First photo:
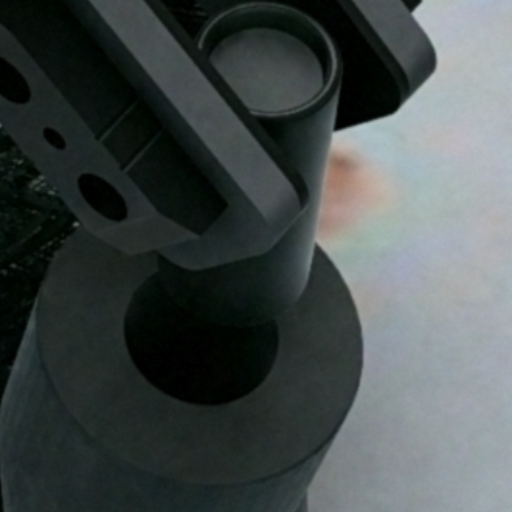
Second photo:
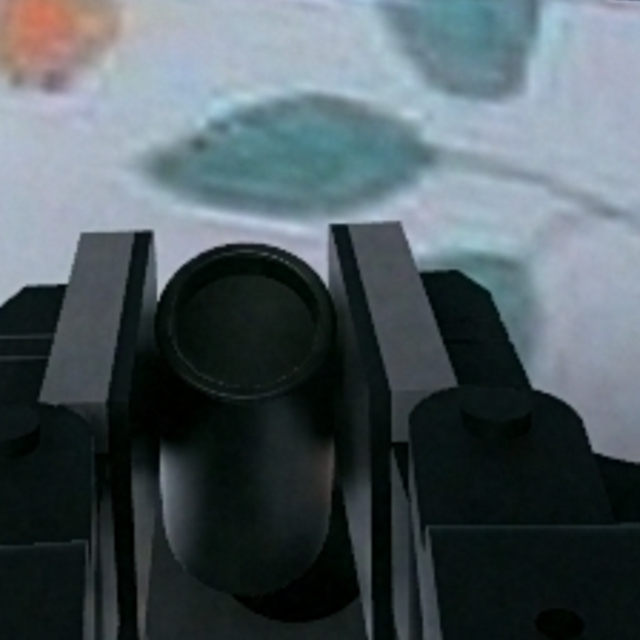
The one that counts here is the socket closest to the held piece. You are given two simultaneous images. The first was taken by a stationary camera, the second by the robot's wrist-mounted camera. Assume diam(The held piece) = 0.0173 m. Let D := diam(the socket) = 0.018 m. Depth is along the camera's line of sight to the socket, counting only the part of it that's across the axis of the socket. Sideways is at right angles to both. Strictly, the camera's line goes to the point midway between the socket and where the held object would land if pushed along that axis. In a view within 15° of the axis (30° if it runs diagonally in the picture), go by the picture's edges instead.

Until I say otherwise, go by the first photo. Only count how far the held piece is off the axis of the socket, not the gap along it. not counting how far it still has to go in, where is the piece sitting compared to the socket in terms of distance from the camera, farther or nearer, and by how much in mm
farther, 5 mm

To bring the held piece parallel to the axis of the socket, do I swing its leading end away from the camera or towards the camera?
away

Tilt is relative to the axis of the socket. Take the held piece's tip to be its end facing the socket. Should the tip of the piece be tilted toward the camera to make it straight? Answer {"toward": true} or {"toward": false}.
{"toward": false}

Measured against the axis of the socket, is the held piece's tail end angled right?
no

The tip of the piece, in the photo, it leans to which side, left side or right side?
right
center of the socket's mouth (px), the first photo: (201, 332)
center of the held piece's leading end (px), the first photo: (233, 262)
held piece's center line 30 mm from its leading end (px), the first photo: (258, 110)
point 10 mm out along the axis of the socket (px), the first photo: (218, 294)
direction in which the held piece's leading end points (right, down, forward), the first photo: [-0.09, 0.56, 0.82]
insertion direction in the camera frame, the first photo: [-0.19, 0.46, 0.86]
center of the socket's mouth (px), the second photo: (294, 544)
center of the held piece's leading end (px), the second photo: (246, 514)
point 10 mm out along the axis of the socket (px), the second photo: (296, 490)
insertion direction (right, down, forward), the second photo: [-0.02, 0.78, 0.62]
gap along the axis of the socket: 8 mm
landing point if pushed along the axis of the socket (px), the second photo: (246, 558)
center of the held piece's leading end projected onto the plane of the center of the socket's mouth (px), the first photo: (219, 294)

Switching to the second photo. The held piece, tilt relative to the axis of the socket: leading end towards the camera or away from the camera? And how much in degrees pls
away, 8.4°

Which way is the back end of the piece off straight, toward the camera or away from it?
Toward the camera, by 8.4°.

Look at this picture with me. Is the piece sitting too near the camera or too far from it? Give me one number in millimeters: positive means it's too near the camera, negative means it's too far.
+2 mm
